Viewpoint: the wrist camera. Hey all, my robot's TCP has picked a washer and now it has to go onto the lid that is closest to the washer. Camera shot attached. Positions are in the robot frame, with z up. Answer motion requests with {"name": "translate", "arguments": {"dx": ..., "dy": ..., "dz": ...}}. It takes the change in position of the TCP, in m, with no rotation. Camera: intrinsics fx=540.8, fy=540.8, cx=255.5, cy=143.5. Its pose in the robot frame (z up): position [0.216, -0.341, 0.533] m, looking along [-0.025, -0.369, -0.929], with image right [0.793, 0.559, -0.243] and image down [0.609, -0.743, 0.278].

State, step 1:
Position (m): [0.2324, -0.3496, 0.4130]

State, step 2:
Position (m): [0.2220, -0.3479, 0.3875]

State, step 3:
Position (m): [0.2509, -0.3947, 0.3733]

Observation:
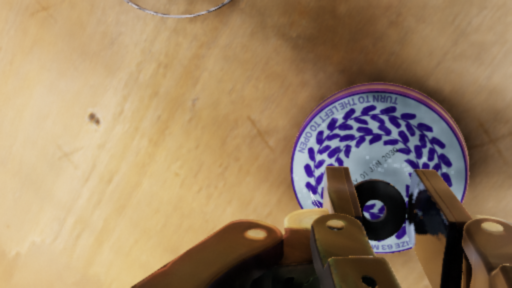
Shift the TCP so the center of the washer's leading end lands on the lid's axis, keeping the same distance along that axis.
{"name": "translate", "arguments": {"dx": -0.0004, "dy": -0.0008, "dz": 0.0000}}

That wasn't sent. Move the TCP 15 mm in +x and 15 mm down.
{"name": "translate", "arguments": {"dx": 0.0150, "dy": 0.0000, "dz": -0.0150}}
